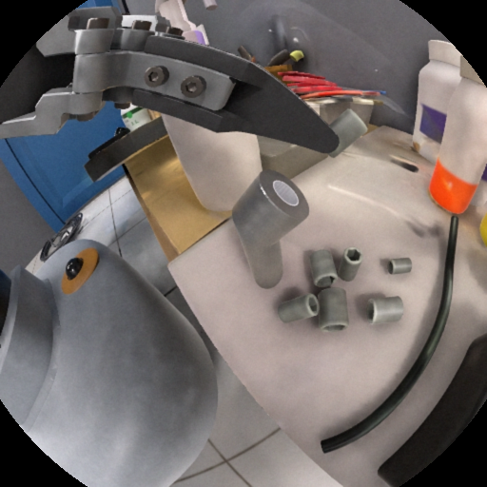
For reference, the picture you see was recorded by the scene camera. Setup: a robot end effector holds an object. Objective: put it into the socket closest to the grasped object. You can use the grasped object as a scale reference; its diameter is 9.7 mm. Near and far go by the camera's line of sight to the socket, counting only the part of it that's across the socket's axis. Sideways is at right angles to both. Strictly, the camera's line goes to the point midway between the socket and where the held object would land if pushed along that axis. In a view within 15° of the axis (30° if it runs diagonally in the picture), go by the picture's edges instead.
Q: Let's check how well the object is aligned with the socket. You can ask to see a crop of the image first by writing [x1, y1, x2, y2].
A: [240, 110, 390, 260]
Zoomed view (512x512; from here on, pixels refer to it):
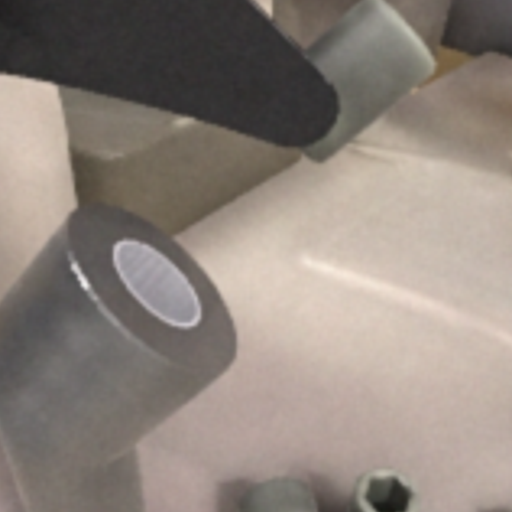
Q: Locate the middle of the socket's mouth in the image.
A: (158, 282)
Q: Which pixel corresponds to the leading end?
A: (287, 130)
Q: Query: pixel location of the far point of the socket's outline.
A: (172, 266)
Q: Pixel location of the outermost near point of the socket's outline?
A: (141, 299)
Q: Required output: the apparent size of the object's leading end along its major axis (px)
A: 97 px
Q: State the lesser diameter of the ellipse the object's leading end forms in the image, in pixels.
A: 10 px
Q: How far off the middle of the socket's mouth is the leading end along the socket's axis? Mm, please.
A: 24 mm
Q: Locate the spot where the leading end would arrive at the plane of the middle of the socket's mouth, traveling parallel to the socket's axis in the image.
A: (144, 277)
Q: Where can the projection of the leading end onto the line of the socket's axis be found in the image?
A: (300, 139)
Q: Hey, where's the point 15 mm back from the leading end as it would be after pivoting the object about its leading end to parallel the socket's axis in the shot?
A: (386, 30)
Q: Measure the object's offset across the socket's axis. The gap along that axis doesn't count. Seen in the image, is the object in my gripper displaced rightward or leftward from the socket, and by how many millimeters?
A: Leftward, 2 mm
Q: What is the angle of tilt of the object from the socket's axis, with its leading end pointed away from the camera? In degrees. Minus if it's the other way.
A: -3.2
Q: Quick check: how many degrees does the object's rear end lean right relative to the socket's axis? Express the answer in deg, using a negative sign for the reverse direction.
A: +4.2
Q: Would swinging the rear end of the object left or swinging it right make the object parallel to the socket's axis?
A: left
